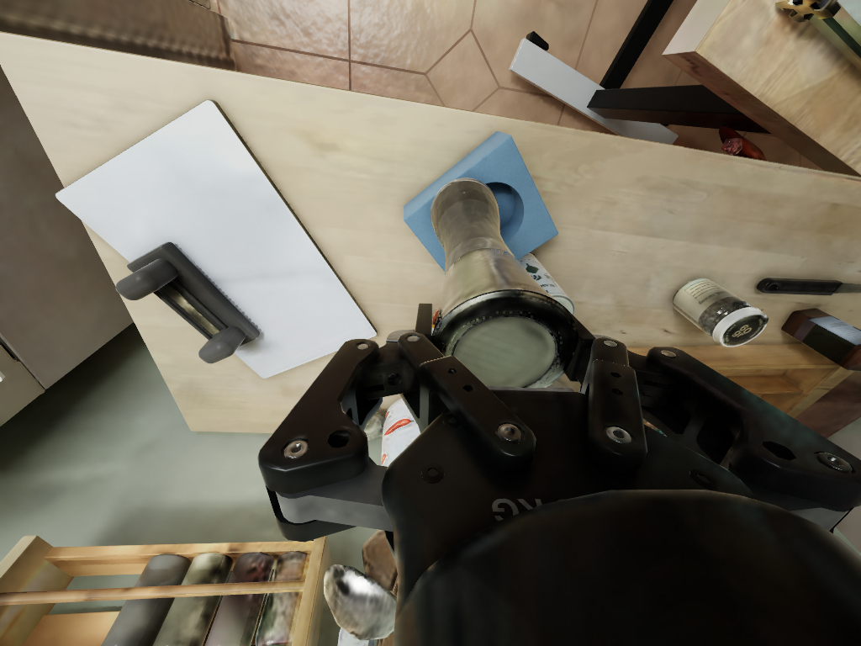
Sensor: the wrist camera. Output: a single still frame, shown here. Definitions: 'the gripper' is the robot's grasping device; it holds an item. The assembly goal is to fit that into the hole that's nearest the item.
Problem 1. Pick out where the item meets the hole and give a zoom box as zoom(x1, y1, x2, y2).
zoom(320, 10, 660, 350)
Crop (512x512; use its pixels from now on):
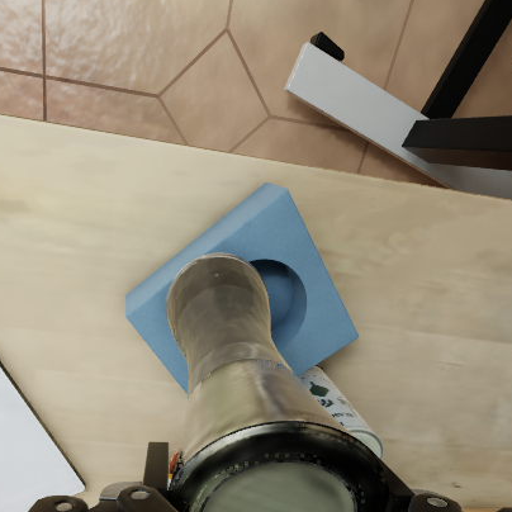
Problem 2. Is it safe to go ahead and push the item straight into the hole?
Not yet. Swing the item's tail end 4 degrees right, pivoting on its leading end. Move the item 30.7 mm right and 7.5 mm down in the image. Then guide it straight in.
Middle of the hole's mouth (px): [258, 311]
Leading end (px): [216, 308]
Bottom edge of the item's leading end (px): [213, 357]
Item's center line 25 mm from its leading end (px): [220, 322]
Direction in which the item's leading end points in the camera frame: [0.01, -0.60, 0.80]
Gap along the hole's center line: 15.7 mm
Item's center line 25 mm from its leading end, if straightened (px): [223, 321]
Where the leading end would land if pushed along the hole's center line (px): [212, 300]
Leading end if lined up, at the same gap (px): [264, 319]
